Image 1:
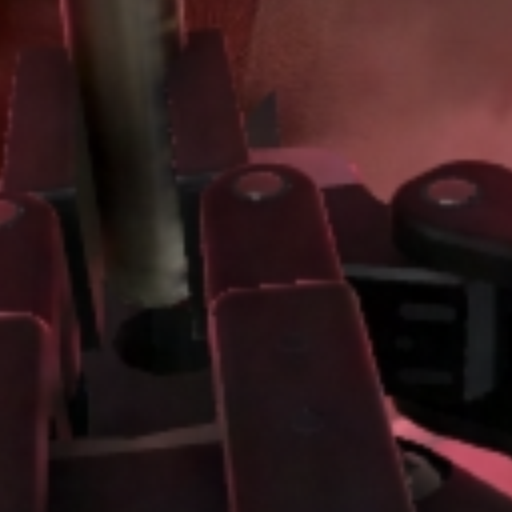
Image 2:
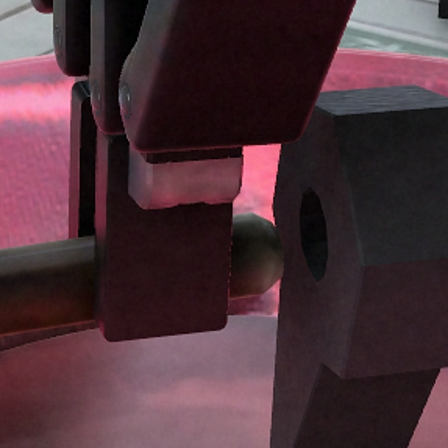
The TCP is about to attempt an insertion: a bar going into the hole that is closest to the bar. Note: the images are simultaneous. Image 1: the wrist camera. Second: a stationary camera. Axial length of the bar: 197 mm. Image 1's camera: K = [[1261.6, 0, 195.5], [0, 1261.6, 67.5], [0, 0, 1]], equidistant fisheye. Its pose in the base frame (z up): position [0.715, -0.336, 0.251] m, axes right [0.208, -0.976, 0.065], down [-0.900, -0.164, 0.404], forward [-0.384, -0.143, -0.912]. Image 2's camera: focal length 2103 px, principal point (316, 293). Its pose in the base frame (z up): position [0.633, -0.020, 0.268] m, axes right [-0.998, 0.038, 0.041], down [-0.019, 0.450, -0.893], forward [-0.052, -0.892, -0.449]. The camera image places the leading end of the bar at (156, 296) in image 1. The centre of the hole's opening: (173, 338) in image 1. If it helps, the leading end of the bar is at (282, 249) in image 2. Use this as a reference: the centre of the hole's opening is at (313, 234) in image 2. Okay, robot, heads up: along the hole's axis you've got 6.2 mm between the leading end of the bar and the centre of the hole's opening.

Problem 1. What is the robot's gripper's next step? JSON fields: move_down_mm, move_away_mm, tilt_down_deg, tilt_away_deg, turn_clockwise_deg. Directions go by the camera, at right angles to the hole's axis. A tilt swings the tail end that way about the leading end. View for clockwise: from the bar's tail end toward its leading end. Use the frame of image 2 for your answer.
{"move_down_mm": -2.2, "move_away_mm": 0.9, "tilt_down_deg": -3, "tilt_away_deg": 0, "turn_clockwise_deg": 0}
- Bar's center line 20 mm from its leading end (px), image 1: (141, 167)
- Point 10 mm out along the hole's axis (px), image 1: (168, 279)
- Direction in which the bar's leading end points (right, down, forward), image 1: [0.09, 0.93, 0.37]
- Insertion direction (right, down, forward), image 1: [0.06, 0.91, 0.41]
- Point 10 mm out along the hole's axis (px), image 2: (260, 239)
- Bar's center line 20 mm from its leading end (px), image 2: (175, 266)
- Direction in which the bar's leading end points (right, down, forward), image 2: [0.94, -0.15, 0.29]
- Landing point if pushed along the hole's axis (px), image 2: (316, 246)
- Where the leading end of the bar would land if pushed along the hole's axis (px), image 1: (160, 333)

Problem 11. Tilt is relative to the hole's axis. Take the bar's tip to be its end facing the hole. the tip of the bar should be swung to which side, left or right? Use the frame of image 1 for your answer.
left
